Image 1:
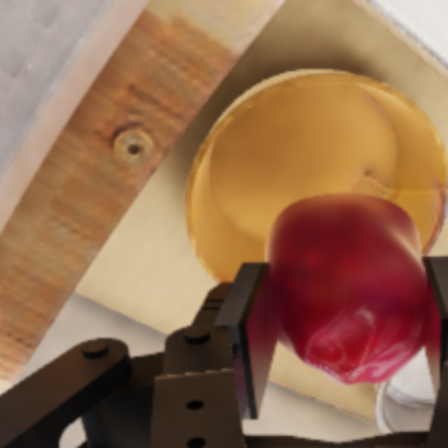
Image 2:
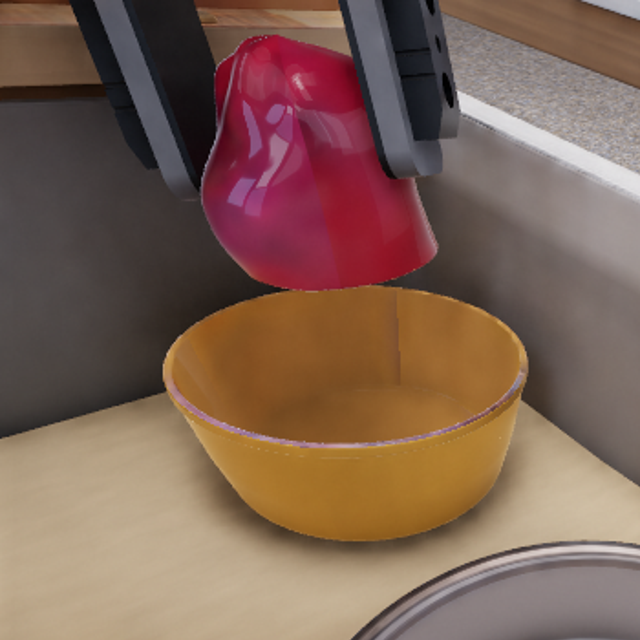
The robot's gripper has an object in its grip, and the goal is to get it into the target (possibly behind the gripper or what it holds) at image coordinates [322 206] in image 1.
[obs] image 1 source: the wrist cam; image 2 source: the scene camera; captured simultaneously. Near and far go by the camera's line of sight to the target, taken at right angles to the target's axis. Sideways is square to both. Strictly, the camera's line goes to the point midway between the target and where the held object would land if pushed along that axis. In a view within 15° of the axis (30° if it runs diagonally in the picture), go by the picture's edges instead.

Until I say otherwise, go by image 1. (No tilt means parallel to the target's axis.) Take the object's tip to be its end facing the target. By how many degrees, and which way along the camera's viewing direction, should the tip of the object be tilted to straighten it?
3° toward the camera
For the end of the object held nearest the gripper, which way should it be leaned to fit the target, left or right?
right
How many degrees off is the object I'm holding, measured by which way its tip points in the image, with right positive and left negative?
6°
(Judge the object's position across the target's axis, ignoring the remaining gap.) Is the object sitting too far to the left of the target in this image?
Yes
